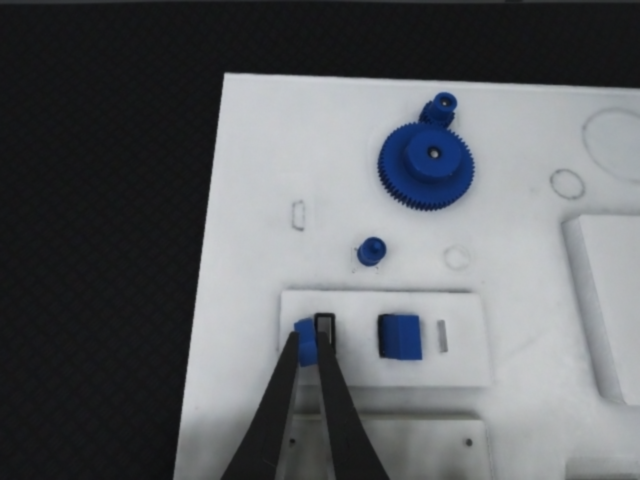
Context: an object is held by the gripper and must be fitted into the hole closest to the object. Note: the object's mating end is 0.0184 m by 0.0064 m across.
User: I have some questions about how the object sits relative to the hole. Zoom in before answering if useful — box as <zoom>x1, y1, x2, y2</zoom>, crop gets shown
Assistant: <zoom>270, 270, 370, 370</zoom>
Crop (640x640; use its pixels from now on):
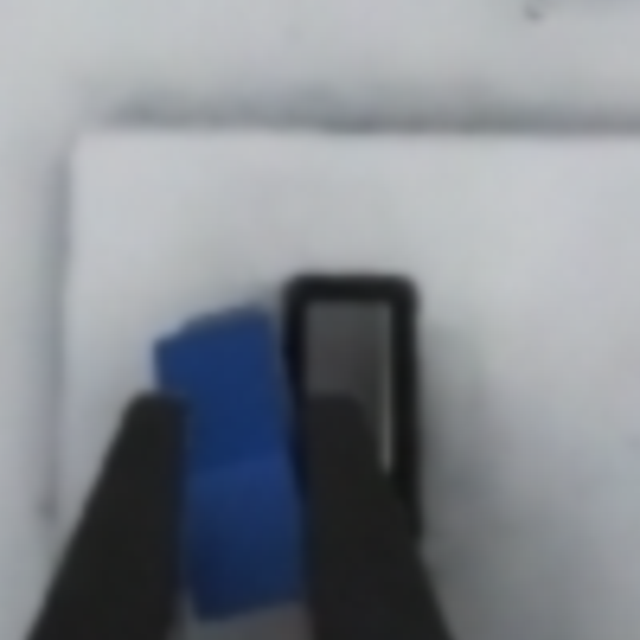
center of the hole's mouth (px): [347, 419]
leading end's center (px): [247, 420]
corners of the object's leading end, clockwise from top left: [183, 320], [258, 301], [311, 520], [236, 540]
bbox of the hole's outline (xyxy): [302, 301, 392, 541]
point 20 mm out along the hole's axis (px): [361, 432]
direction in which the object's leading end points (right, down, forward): [-0.03, 0.04, 1.00]
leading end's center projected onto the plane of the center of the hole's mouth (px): [247, 416]
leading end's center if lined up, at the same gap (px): [352, 423]
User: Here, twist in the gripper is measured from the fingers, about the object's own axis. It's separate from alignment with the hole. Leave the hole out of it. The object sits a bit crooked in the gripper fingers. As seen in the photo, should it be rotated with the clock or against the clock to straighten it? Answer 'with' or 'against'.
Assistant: with
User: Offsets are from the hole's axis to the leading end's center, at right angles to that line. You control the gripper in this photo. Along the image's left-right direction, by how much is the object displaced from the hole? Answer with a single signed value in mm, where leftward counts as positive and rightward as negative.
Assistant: +8.6 mm
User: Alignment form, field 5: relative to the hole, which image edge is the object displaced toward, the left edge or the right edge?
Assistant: Left edge
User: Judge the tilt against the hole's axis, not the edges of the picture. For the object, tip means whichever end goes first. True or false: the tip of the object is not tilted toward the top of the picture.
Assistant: False
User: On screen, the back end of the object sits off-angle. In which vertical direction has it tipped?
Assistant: Down
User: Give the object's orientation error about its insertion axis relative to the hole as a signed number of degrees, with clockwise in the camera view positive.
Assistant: -15°
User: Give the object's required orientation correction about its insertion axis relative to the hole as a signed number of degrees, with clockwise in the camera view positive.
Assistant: 15°
